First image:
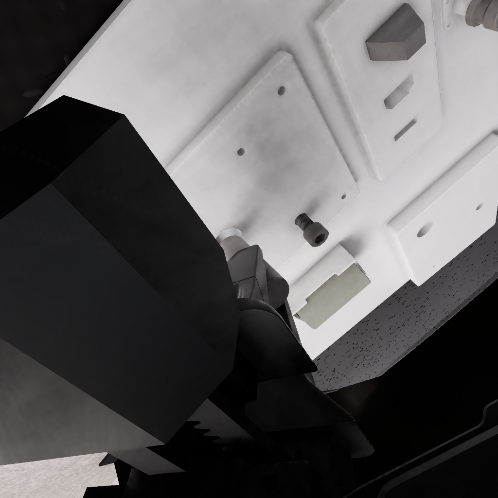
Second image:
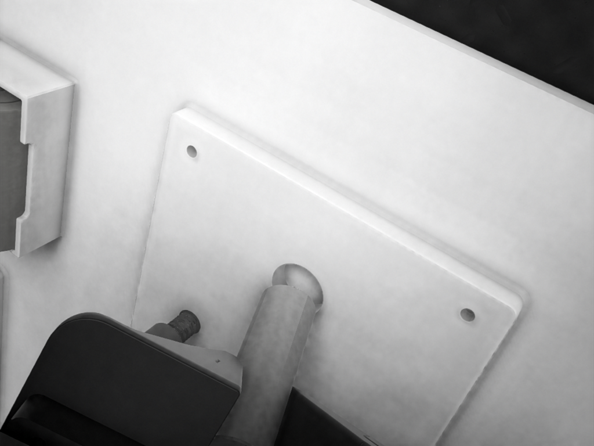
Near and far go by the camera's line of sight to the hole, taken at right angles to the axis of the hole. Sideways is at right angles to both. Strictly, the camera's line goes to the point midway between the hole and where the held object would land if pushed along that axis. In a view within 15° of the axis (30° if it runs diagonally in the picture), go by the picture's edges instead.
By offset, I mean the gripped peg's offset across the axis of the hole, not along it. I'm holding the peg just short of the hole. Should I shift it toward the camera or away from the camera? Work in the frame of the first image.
I should shift it away from the camera.
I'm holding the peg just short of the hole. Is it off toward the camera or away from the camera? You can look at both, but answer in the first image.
It's off toward the camera.
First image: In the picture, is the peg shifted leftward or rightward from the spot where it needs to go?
It's shifted leftward.
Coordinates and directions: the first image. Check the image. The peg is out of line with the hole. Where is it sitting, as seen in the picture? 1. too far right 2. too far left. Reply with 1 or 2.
2
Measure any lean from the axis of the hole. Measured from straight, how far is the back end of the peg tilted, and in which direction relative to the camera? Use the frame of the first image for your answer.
20°, toward the camera
